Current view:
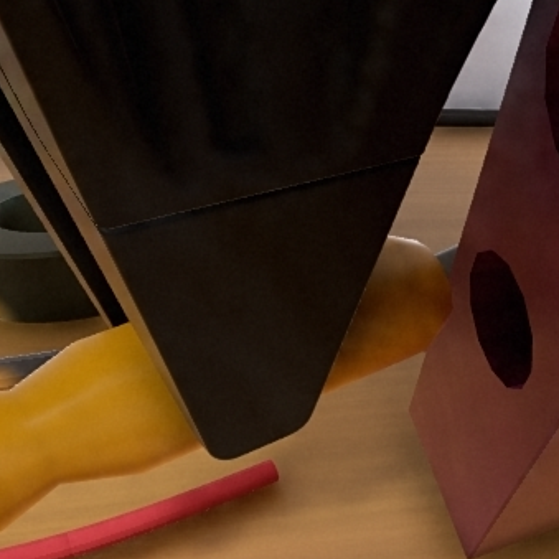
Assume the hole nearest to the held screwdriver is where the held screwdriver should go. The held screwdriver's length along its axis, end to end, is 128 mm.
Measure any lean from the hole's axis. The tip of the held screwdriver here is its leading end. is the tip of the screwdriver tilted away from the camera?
yes
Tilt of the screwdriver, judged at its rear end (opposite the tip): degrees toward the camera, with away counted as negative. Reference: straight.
9°
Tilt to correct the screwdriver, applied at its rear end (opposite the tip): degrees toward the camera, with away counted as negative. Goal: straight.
-9°
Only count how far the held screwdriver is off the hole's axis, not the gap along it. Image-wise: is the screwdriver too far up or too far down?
Too far up
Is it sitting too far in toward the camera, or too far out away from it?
Too far out away from it
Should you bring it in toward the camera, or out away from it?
In toward the camera
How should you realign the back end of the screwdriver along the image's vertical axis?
Tilt it up
